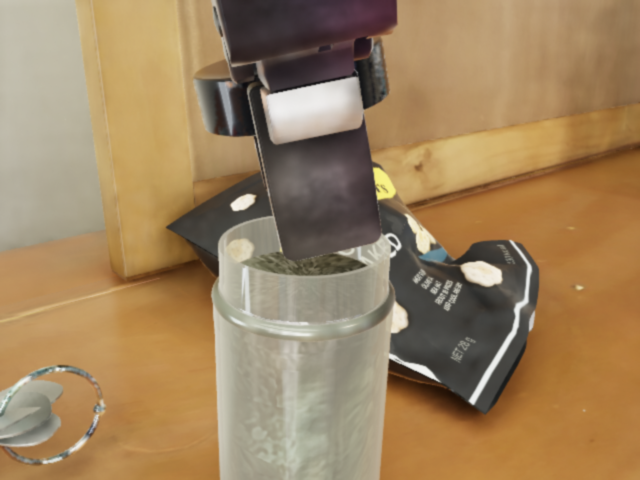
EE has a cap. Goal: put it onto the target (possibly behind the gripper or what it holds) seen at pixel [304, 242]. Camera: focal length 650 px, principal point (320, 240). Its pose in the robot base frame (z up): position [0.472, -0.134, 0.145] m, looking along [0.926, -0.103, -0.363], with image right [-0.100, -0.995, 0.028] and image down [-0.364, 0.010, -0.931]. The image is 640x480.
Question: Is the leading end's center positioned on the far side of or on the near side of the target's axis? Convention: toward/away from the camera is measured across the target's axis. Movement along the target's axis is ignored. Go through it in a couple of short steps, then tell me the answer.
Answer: Leading end at (297, 107), target at (304, 242)
Gap along the axis ≈ 28.9 mm
Pushed straight on, it lands at (295, 221)
Its miss has a component of 20.4 px to the far side
Scale that way ≈ 1.44 px/mm
Offset = 20.4 / 1.44 = 14.2 mm
So: Far side

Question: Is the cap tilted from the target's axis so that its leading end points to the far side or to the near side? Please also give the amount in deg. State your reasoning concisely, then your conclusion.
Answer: If it were straight, the cap would be seen about 80° from end-on
It's seen about 78° from end-on
Its upper end leans 80 - 78 = 2° to the near side, so its leading end points to the far side
So: Far side, 2°

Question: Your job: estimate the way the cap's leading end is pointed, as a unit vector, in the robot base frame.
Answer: [0.03, -0.22, -0.98]

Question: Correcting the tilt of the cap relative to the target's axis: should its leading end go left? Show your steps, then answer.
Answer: Leading end at (297, 107)
10 mm back along its center line: (288, 64)
If it were straight, that would be at (297, 63)
The difference has a component of 9.3 px left
At about 4.32 px/mm, that's 9.3 / 4.32 = 2.2 mm
Its upper end leans asin(2.2 / 10) = 13° that way, so its leading end points right
So: Yes

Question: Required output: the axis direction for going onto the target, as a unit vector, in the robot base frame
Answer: [0.00, 0.00, -1.00]

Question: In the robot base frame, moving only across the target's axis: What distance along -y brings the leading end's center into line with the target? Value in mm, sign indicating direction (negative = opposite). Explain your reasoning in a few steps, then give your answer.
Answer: Move right ≈ 2.4 mm, along [-0.08, -1.00, 0.00]
Move to the far side ≈ -14.1 mm, along [1.00, -0.08, 0.00]
y: 2.4 × -1.0 + -14.1 × -0.08 = -1.3 mm
So: 1.3

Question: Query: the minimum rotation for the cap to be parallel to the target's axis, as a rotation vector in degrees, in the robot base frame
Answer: [13, 2, 0]

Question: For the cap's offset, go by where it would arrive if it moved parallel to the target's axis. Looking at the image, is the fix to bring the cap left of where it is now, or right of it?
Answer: The fix is to bring it right.

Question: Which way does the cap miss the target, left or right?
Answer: left

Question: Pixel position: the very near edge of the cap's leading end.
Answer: (296, 130)

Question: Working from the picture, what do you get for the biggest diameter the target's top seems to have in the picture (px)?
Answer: 172 px

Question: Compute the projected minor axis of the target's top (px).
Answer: 64 px

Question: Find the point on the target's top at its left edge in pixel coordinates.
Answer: (218, 240)

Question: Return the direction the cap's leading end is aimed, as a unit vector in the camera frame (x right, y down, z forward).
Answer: [0.19, 0.90, 0.40]

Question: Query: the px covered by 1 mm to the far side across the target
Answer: 1.6

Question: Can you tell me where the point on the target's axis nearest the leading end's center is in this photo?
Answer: (307, 118)
